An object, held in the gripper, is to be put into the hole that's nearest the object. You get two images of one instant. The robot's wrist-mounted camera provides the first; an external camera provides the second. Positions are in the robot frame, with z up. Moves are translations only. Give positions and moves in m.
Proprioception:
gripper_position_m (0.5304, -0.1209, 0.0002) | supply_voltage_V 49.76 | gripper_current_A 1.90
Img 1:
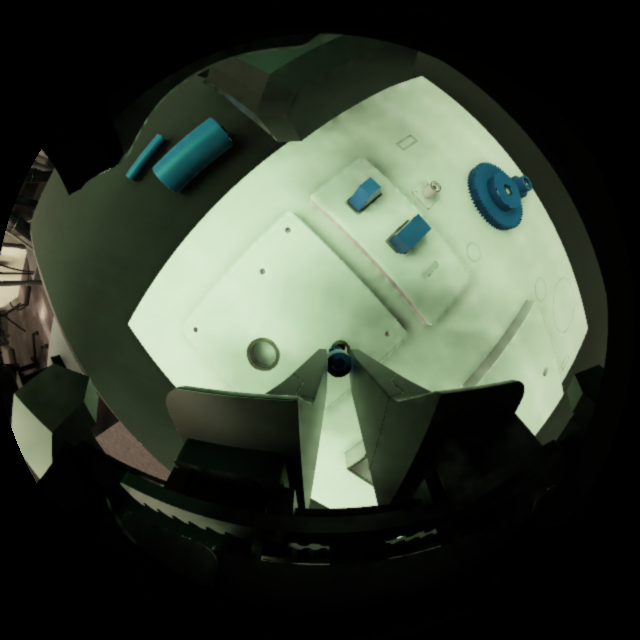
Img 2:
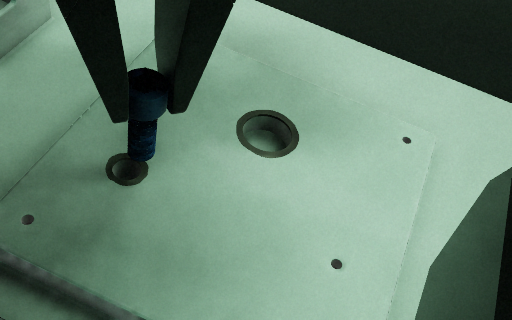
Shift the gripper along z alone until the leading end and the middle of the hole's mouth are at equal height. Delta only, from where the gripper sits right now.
(0.0000, 0.0000, -0.0083)
